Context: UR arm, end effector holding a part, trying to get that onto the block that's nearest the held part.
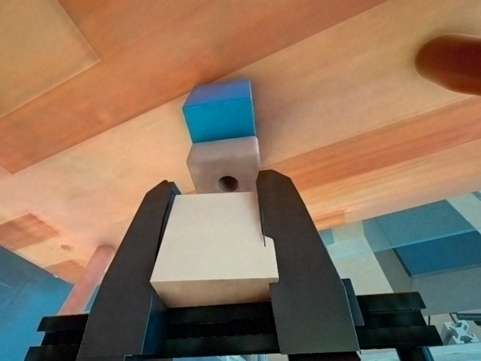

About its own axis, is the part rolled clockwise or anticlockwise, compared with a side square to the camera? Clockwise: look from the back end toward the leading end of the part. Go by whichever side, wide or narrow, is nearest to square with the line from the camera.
anticlockwise
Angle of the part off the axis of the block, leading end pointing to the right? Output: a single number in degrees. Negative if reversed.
-1
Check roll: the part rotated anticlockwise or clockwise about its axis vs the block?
clockwise
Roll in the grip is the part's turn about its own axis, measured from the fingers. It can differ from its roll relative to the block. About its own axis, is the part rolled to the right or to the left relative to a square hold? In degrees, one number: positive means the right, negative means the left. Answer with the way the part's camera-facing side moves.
6
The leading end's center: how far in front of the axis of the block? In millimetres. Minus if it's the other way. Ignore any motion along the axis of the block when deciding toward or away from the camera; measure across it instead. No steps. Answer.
-0.2
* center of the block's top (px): (227, 184)
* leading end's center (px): (224, 221)
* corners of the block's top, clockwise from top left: (183, 160), (259, 151), (264, 204), (202, 210)
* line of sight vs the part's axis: 50°
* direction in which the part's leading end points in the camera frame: [-0.01, -0.65, 0.76]
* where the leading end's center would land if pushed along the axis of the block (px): (227, 184)
